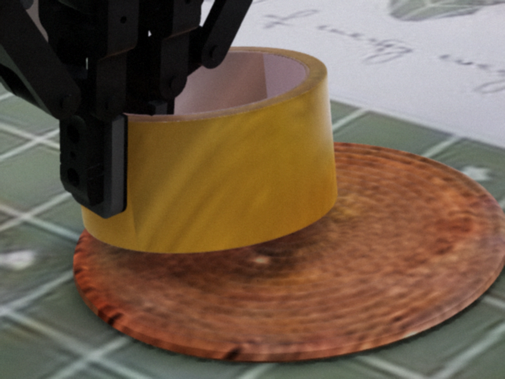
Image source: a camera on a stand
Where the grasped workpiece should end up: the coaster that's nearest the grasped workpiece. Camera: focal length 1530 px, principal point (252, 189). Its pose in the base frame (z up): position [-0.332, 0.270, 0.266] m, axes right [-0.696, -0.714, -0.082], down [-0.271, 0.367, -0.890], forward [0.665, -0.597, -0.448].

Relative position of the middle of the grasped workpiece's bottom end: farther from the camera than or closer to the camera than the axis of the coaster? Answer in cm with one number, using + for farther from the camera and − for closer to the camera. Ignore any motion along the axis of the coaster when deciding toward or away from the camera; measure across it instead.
0.44

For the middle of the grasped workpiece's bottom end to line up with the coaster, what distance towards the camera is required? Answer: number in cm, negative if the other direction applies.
0.44

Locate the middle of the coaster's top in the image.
(288, 231)

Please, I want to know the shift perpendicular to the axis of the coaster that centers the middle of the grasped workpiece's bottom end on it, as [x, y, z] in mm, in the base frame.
[-21.2, -17.2, 0.0]

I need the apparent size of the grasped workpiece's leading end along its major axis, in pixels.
255 px

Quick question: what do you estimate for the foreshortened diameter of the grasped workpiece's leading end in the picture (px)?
87 px

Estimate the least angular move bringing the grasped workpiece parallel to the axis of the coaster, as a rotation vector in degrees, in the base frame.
[-4, -6, 0]

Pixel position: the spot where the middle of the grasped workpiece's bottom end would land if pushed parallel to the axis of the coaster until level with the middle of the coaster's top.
(213, 232)

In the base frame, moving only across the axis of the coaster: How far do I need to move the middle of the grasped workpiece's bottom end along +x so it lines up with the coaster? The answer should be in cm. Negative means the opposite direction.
-2.12

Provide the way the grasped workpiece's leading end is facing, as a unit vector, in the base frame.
[-0.10, 0.07, -0.99]

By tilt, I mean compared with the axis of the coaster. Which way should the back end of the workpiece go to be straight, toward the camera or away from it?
Toward the camera, by 7.0°.

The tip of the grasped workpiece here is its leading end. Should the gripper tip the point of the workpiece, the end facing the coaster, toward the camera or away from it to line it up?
Away from it

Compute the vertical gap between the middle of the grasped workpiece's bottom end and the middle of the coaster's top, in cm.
1.15 cm

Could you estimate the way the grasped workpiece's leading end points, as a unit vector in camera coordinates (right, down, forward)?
[0.10, 0.94, 0.34]

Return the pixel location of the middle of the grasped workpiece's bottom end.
(210, 204)

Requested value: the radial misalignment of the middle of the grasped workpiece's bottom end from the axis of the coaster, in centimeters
2.73 cm
